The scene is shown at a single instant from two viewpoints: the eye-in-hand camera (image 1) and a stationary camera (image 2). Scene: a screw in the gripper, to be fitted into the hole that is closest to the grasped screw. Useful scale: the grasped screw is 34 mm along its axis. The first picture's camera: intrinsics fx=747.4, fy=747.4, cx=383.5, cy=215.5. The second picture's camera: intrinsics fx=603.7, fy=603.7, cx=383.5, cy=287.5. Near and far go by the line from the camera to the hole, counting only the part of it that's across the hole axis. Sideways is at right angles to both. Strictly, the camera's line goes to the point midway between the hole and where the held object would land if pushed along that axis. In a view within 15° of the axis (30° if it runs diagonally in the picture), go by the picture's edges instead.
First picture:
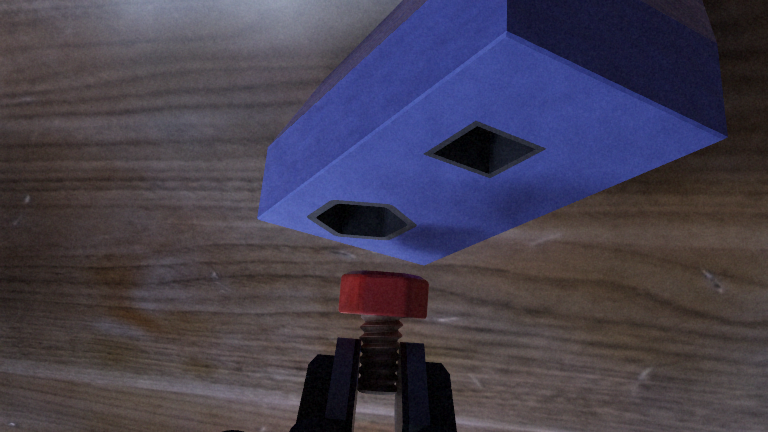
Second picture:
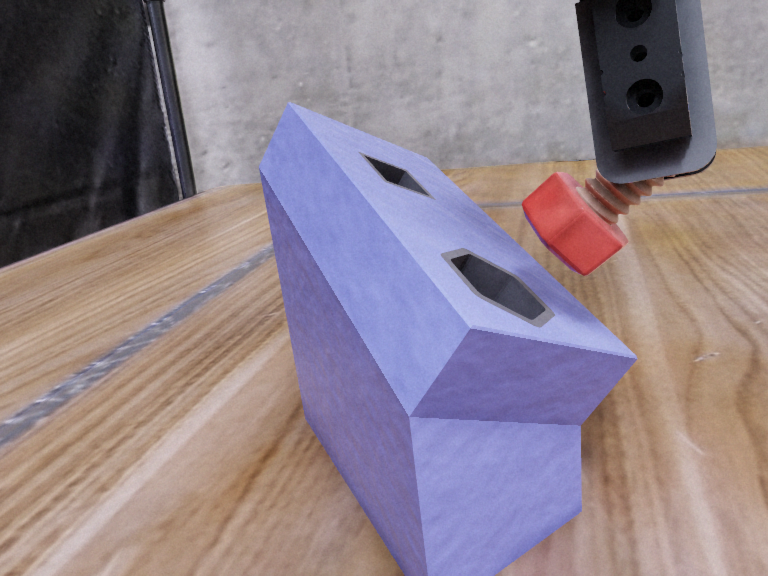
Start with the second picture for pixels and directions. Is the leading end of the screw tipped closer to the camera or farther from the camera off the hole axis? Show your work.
If it were straight, the screw would be seen about 79° from end-on
It's seen about 78° from end-on
Its back end leans 79 - 78 = 1° closer to the camera, so its leading end points farther from the camera
Final answer: farther
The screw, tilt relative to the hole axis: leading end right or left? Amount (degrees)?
14° left
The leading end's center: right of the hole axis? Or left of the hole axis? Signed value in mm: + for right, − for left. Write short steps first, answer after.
Leading end at (553, 241), hole at (498, 284)
Gap along the axis ≈ 14.1 mm
Pushed straight in, it lands at (519, 288)
Its miss has a component of 19.3 px right
Scale that way ≈ 4.2 px/mm
Offset = 19.3 / 4.2 = 4.6 mm
Final answer: 4.6
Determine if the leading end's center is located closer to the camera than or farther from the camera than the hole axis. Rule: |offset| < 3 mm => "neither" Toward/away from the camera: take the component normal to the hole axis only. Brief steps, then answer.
The second picture: leading end at (553, 241), hole at (498, 284)
The first picture: leading end at (385, 273), hole at (361, 221)
Let g be the gap along the axis, d the offset away from the second picture's camera, and s the offset to the right in the second picture
s ≈ 4.6 mm
In the second picture it looks 15.7 mm out along the axis: 0.96 g + 0.29 d = 15.7
In the first picture it looks 8.2 mm across the axis (right is positive): 0.98 d + 0.18 s = 8.2
Solving: g = 14.1 mm, d = 7.5 mm
Final answer: farther
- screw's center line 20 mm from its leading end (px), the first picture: (380, 344)
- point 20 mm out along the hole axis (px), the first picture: (355, 287)
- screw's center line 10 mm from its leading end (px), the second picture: (586, 213)
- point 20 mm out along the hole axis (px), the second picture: (547, 214)
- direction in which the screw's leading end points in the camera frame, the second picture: [-0.65, 0.62, 0.45]
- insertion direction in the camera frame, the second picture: [-0.47, 0.79, 0.39]
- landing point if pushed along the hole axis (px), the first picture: (389, 227)
